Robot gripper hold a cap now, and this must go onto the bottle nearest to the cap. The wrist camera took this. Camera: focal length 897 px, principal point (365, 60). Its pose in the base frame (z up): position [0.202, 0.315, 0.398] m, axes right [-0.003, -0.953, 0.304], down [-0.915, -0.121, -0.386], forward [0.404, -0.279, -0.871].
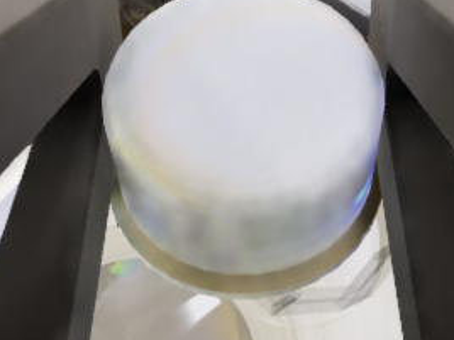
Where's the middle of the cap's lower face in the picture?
(248, 171)
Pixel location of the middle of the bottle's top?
(326, 204)
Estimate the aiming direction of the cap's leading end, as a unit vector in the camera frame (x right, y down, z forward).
[-0.08, 0.63, 0.77]
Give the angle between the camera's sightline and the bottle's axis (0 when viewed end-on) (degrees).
21
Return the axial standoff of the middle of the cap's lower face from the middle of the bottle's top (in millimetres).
6.2
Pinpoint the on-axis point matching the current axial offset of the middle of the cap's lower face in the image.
(339, 191)
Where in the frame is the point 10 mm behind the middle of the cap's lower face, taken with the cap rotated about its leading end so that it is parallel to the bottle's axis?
(265, 146)
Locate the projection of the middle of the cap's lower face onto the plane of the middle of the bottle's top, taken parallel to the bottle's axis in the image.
(239, 185)
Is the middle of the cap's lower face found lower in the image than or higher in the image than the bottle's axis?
Higher
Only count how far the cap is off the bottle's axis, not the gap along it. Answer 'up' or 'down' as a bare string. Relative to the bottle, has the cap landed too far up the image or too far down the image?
up
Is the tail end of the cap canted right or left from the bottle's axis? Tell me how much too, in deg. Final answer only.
12° left
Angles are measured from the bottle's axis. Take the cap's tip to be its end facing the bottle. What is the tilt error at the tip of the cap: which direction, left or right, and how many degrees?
Right, 12°
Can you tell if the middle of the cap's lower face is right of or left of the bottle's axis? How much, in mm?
11.5 mm left
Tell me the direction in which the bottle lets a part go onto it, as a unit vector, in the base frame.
[0.00, 0.00, -1.00]
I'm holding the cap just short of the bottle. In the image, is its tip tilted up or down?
Down
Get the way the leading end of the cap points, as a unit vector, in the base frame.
[-0.26, -0.21, -0.94]
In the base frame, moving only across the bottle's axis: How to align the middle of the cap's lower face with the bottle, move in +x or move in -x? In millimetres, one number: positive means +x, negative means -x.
-1.6
